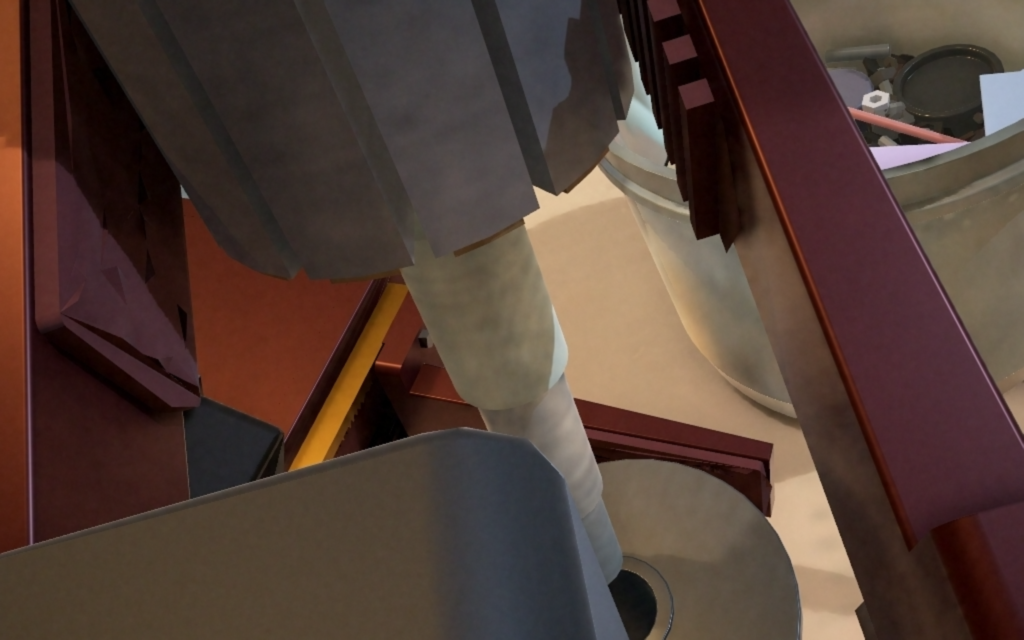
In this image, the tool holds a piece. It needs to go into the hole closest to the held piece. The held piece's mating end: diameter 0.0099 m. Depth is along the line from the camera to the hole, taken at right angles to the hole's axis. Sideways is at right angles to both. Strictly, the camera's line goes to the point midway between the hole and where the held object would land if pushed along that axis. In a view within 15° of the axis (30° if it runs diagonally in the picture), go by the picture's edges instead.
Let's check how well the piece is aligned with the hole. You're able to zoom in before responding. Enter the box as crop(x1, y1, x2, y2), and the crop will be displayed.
crop(460, 410, 690, 640)
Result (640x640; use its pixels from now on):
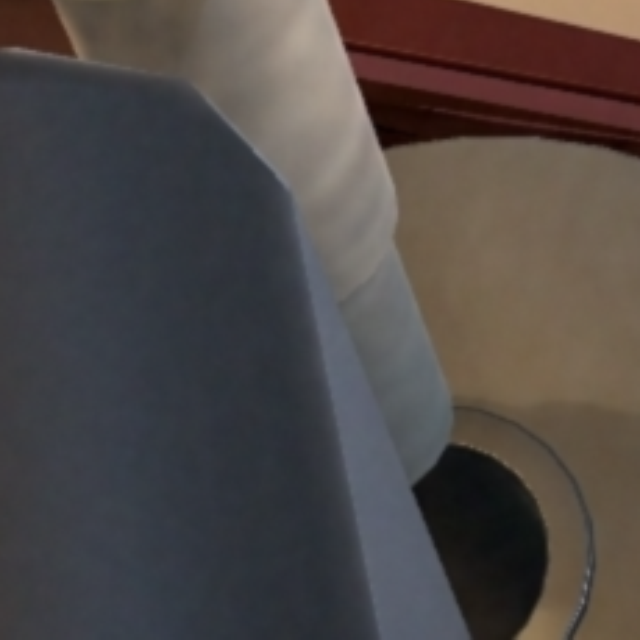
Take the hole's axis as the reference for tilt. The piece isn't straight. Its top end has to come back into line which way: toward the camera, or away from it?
toward
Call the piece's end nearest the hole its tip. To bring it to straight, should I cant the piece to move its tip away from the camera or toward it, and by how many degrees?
Tip away from the camera, 3°
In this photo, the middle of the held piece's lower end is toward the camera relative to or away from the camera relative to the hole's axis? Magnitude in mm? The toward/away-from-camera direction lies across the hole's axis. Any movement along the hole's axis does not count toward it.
away, 6.8 mm
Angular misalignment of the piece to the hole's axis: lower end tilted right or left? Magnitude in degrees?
left, 6°
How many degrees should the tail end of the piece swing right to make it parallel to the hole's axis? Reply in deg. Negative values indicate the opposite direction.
-6
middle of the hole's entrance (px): (421,561)
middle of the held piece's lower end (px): (368,433)
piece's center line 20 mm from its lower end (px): (278,213)
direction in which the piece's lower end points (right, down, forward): [0.28, 0.72, 0.64]
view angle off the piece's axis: 36°
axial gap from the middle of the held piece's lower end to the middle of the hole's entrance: 2.5 mm
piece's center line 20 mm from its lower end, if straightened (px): (253,246)
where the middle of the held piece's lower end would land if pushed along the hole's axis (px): (381,455)
